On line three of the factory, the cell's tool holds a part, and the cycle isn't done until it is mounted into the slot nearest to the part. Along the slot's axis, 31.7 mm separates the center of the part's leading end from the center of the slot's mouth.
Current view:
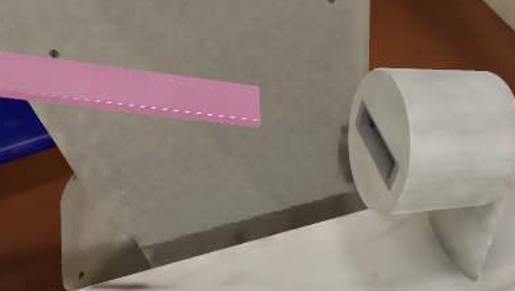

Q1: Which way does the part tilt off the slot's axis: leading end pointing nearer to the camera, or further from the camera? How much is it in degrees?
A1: 11° nearer
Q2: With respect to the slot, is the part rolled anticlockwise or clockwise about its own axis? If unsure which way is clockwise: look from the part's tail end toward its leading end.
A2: anticlockwise
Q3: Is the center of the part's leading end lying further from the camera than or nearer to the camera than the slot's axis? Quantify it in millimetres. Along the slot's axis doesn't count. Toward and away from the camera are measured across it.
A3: 4.2 mm further
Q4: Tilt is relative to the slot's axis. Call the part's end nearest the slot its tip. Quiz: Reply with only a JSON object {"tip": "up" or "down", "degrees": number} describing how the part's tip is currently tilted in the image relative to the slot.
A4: {"tip": "down", "degrees": 8}
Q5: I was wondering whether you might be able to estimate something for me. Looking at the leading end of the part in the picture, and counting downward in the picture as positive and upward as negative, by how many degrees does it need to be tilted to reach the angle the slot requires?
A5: -8°
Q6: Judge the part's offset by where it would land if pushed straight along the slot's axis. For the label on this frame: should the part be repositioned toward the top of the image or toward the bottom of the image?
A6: Bottom
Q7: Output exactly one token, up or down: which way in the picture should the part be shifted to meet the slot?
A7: down
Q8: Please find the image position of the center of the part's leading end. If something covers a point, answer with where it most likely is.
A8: [260, 106]
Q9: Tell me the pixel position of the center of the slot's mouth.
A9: [375, 143]
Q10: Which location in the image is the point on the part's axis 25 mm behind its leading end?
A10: [159, 93]
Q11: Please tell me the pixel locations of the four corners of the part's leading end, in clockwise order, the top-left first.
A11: [260, 86], [260, 120], [259, 127], [259, 93]
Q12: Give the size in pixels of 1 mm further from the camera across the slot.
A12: 1.5
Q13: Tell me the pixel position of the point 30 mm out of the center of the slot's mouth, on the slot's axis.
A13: [273, 147]
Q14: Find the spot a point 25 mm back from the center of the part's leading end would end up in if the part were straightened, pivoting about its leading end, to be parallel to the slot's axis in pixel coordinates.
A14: [158, 106]
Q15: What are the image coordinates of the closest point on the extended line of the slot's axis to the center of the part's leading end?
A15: [266, 147]
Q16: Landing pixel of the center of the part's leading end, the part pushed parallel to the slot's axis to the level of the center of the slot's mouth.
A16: [368, 105]
